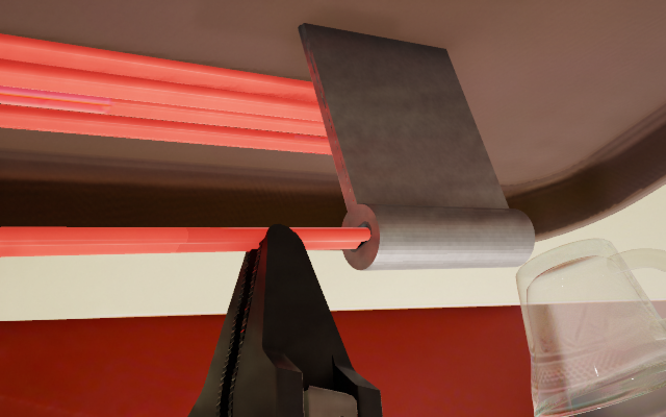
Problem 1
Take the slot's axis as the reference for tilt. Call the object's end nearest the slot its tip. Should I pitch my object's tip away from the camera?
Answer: No.

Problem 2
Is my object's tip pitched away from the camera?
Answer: Yes.

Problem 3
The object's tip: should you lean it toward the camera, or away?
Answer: toward

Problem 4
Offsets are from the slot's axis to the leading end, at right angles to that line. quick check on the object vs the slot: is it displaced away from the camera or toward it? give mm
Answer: toward the camera, 4.3 mm

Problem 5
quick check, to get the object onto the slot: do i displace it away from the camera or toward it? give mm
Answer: away from the camera, 4.3 mm

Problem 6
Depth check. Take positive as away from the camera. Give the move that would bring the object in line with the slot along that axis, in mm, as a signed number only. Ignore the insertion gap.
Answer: +4.3
